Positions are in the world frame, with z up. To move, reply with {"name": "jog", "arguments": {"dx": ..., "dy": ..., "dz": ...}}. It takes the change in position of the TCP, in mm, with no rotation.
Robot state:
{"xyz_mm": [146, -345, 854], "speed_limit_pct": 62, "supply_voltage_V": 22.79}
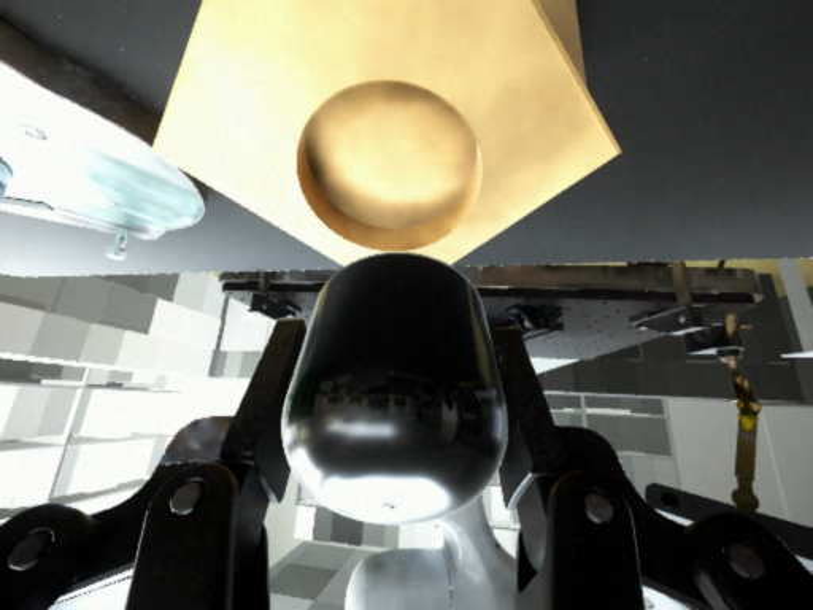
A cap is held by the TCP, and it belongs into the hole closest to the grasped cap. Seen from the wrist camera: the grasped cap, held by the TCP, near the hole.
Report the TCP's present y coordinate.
-345
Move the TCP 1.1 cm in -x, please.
{"name": "jog", "arguments": {"dx": -11, "dy": 0, "dz": 0}}
